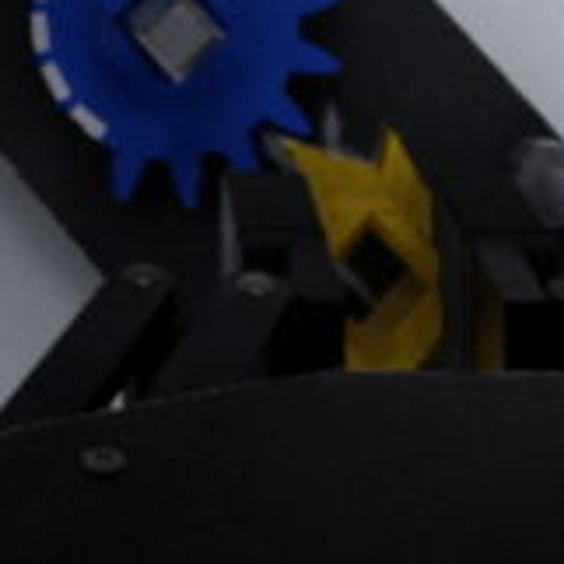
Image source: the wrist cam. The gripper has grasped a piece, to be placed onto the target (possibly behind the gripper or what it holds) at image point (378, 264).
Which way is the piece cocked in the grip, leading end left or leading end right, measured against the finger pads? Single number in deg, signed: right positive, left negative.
0

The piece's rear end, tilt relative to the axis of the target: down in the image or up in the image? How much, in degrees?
0 degrees

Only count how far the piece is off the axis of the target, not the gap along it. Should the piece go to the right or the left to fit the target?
It should go to the right.

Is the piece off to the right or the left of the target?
It's off to the left.

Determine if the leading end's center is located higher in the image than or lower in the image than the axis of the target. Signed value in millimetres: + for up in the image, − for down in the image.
0.4
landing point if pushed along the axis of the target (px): (351, 260)

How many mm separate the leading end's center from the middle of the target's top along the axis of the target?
Hard to tell from nearly end-on: probably 0 to 12 mm. A side view would help.
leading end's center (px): (354, 264)
